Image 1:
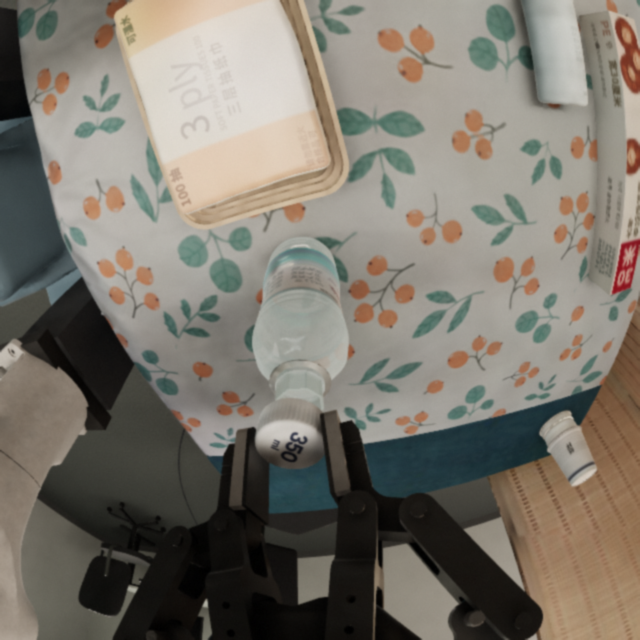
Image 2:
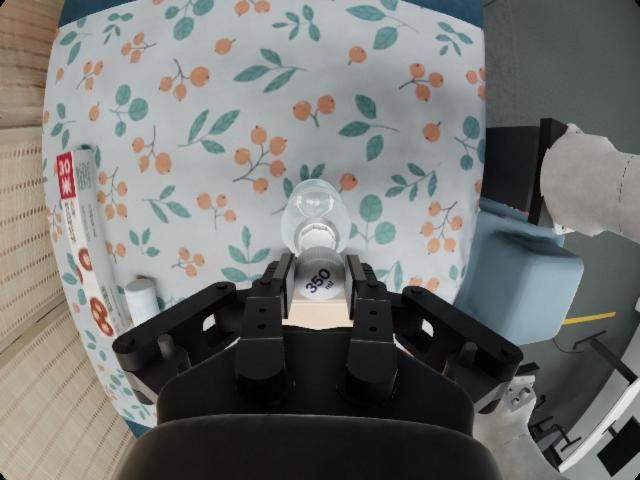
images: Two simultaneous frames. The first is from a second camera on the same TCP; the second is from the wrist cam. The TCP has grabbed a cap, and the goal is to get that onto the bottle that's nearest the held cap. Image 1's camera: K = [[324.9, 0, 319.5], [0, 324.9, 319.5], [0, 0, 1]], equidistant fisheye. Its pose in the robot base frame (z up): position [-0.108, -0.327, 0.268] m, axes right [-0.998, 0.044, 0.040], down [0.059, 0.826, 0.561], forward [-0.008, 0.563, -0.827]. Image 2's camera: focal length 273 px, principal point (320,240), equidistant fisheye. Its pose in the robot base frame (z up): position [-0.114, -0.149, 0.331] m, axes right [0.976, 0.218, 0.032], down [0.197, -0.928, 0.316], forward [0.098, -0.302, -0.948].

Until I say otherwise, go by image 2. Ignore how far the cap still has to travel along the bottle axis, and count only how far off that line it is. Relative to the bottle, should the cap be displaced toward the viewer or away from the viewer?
Toward the viewer
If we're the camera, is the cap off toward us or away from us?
away from us
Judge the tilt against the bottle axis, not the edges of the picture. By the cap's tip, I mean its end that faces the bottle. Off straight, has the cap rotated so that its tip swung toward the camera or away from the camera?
Toward the camera
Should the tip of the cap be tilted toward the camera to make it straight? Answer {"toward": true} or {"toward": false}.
{"toward": false}
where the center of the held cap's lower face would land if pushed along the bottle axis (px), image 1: (293,395)
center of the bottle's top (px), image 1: (299,404)
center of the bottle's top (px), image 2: (317,246)
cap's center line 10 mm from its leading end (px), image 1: (291,440)
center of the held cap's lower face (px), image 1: (293,423)
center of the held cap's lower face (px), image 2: (319,267)
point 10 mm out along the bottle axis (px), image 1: (299,420)
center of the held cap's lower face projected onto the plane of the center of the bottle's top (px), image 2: (318,256)
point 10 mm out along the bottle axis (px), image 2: (317,251)
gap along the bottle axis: 17.0 mm
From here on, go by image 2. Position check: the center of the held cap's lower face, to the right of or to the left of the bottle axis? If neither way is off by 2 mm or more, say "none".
none
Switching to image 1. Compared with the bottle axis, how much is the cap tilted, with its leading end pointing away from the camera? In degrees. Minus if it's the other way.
10
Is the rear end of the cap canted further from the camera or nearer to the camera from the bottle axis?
nearer
